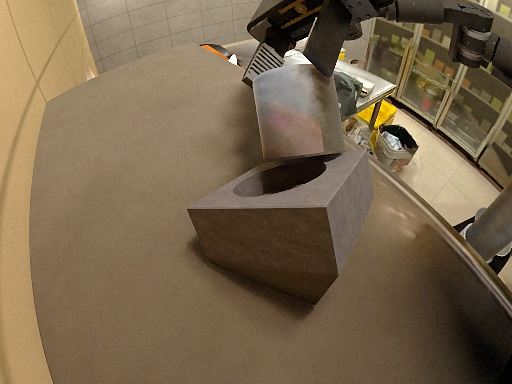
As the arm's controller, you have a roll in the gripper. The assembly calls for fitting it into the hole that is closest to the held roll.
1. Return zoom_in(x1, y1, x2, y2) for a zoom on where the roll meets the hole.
zoom_in(170, 30, 420, 280)
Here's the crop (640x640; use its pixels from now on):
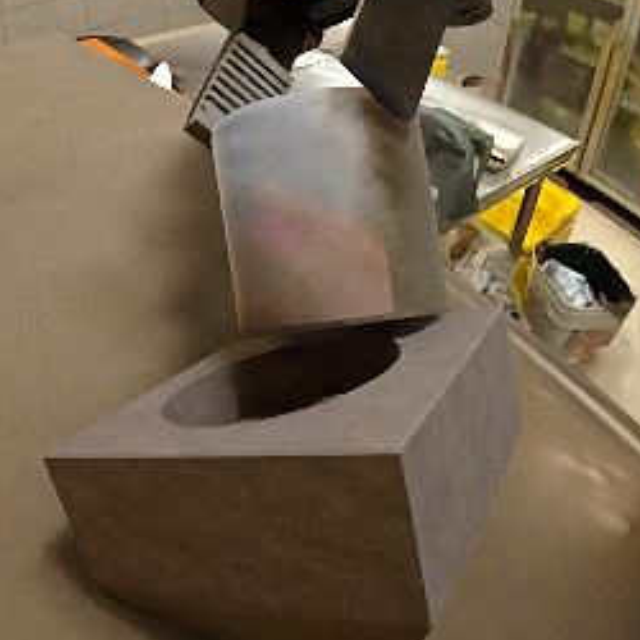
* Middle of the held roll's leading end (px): x=343, y=312
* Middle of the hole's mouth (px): x=279, y=375
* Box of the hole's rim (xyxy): [161, 335, 401, 427]
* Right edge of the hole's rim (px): x=399, y=344
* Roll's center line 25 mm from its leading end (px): x=329, y=219
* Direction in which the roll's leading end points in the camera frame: [0.15, 0.97, 0.18]
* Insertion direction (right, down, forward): [0.29, 0.92, 0.28]
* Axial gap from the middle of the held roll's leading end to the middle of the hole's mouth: 5.2 mm
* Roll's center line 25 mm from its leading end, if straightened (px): x=318, y=221
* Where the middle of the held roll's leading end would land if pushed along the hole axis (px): x=348, y=331
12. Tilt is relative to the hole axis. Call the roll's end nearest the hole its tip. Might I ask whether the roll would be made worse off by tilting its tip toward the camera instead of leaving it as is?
Yes
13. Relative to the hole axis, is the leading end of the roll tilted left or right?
Left
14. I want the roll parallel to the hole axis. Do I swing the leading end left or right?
Right
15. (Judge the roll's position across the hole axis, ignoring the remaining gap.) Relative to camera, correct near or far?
Near
